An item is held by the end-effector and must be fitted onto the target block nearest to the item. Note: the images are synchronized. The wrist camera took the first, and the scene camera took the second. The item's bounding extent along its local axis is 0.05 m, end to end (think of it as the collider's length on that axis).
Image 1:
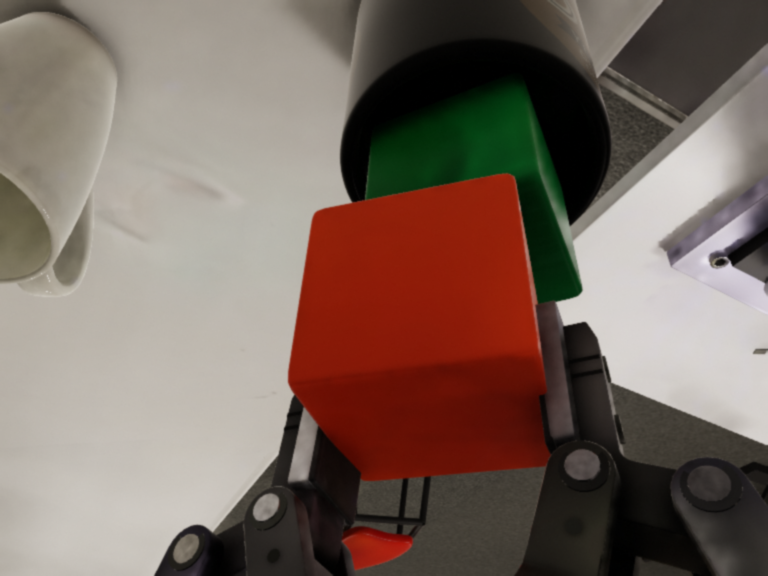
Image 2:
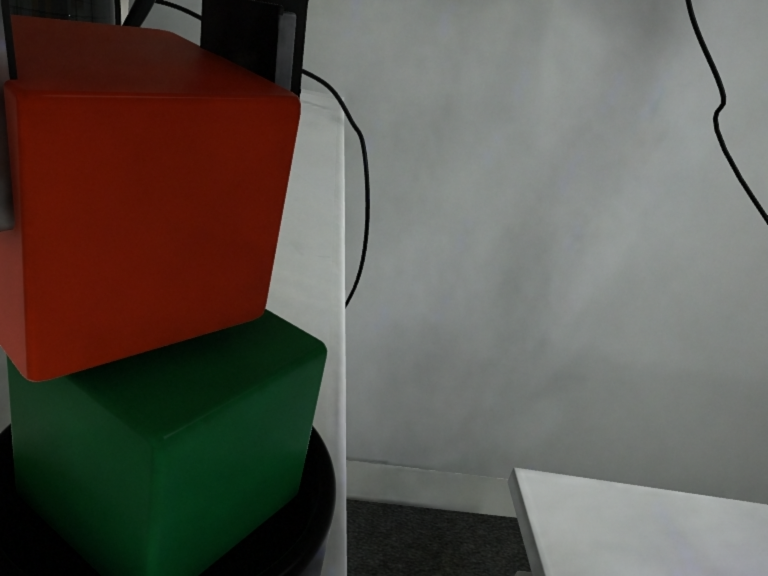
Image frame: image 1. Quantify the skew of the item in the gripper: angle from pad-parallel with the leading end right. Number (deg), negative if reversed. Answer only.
1
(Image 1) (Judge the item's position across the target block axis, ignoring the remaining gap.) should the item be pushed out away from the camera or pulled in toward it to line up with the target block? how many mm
pushed out away from the camera, 11.1 mm
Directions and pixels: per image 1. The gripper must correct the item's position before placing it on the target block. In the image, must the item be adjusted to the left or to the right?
To the right
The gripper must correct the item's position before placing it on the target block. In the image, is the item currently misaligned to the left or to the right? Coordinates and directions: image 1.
To the left
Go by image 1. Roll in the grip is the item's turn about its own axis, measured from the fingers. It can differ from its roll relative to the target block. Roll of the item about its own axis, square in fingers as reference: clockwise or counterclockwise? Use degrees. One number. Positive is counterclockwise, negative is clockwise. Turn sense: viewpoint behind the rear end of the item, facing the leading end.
-7
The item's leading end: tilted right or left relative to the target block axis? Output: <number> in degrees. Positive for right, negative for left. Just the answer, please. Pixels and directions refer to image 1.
-1
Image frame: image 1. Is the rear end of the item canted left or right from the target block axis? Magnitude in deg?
right, 1°
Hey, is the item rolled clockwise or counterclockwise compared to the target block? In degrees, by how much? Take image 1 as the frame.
clockwise, 9°
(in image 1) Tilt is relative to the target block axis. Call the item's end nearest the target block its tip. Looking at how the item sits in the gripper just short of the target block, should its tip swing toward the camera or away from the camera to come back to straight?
Its tip should swing 2° away from the camera.
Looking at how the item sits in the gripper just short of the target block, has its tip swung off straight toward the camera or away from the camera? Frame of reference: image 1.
Its tip has swung 2° toward the camera.
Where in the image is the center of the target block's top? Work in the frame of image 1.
[477, 266]
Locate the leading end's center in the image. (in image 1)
[432, 257]
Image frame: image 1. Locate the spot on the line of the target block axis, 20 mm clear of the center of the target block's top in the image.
[480, 321]
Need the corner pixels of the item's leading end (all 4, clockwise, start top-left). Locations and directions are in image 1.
[312, 208], [513, 169], [537, 299], [371, 323]
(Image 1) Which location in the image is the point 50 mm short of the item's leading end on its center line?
[434, 427]
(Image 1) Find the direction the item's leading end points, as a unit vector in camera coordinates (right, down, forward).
[0.04, -0.77, 0.64]
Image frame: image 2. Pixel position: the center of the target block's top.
[177, 332]
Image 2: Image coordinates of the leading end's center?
[106, 289]
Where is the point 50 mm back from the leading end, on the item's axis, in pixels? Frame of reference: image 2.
[113, 52]
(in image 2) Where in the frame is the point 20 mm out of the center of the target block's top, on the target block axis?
[183, 252]
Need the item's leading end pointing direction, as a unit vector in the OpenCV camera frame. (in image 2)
[-0.23, 0.85, 0.47]
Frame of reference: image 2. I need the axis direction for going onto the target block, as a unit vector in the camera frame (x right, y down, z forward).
[-0.21, 0.87, 0.45]
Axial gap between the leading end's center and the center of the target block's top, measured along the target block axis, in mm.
6.8 mm
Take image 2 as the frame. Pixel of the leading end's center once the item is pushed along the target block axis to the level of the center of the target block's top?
[105, 315]
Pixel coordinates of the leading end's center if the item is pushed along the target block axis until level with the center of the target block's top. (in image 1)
[432, 239]
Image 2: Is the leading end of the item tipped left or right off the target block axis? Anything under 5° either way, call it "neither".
neither
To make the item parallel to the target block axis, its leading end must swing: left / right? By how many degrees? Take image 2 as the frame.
right, 1°
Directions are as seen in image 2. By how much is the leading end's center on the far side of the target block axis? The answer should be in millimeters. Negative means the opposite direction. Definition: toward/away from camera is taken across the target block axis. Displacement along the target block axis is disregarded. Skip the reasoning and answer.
6.6
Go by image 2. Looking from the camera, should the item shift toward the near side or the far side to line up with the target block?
Near side
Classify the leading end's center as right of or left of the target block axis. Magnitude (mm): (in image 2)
left, 15.0 mm
